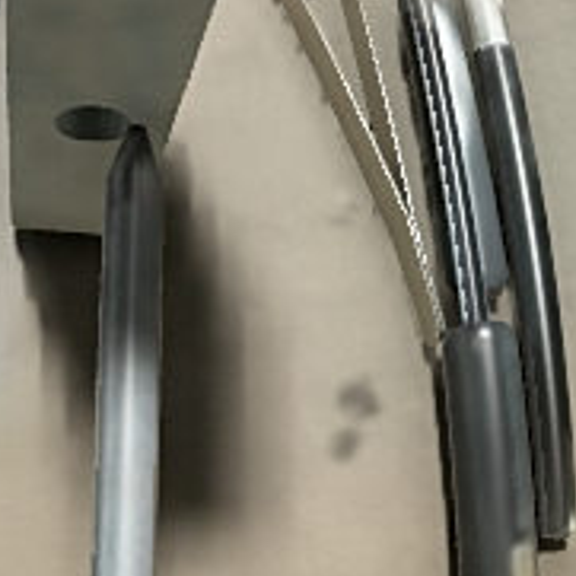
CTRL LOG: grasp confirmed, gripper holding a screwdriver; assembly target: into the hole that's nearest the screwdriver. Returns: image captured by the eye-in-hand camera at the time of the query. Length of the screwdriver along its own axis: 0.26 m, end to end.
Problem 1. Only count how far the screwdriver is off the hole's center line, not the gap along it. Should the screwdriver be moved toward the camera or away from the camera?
away from the camera
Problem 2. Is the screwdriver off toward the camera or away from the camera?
toward the camera
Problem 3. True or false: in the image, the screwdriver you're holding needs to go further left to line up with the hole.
True
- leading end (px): (136,123)
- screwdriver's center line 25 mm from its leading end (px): (130,298)
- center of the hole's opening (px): (92,124)
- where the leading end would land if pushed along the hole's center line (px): (136,118)
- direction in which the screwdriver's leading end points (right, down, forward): [0.03, -0.92, 0.39]
